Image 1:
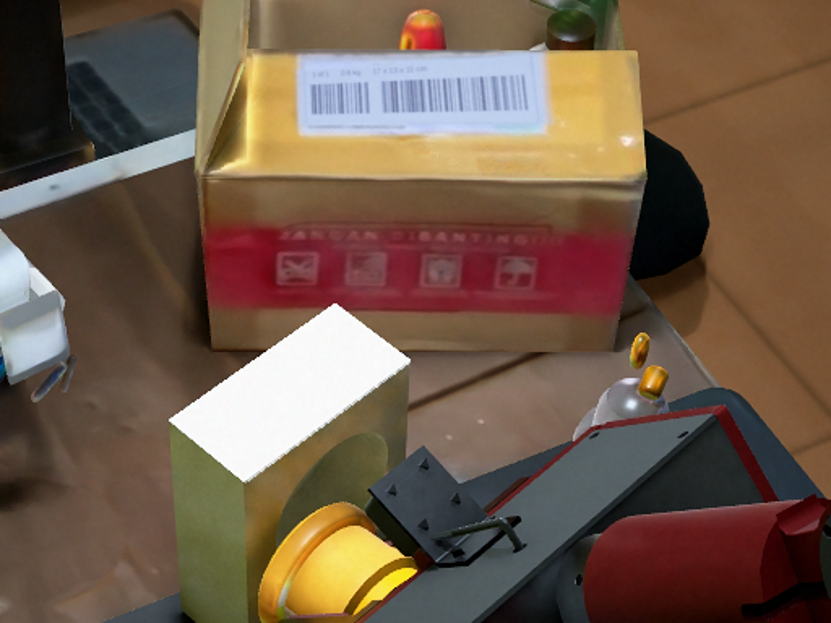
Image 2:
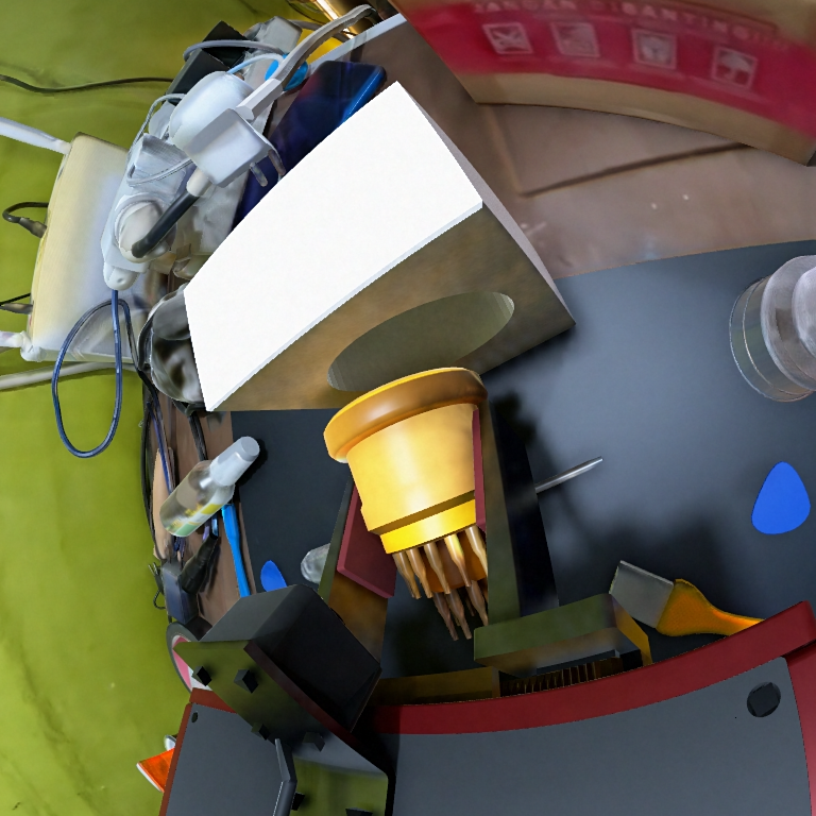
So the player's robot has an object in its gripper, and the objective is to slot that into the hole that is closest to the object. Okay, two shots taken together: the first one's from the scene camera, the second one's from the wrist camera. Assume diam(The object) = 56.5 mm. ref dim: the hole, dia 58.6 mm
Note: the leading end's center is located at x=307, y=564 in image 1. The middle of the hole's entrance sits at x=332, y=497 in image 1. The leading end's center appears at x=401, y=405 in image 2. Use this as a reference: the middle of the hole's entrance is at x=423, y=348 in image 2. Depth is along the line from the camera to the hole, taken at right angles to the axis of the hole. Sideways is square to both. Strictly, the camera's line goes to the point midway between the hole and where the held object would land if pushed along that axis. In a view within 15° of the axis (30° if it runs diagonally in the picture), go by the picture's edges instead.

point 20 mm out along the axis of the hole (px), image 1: x=370, y=527
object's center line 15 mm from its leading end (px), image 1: x=336, y=585
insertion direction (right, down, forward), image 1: [-0.71, -0.53, 0.46]
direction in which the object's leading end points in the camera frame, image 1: [-0.73, -0.47, 0.49]
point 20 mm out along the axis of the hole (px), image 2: x=449, y=410
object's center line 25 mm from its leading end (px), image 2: x=428, y=474
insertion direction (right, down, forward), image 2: [-0.36, -0.91, 0.20]
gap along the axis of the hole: 0.89 cm
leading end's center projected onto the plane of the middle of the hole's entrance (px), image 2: x=392, y=382
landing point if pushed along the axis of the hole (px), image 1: x=291, y=551
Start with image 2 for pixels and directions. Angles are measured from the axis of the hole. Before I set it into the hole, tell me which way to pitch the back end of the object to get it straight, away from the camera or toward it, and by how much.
Away from the camera by 3.9°
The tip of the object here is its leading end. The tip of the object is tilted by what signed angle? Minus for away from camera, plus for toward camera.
-3.9°
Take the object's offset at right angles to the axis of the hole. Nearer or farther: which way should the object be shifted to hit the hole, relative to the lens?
Nearer
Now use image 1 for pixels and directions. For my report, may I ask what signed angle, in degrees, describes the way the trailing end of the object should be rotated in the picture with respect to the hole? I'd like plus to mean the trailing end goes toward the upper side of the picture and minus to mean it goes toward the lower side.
-3.2°
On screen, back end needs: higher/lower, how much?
Lower, 3.2°
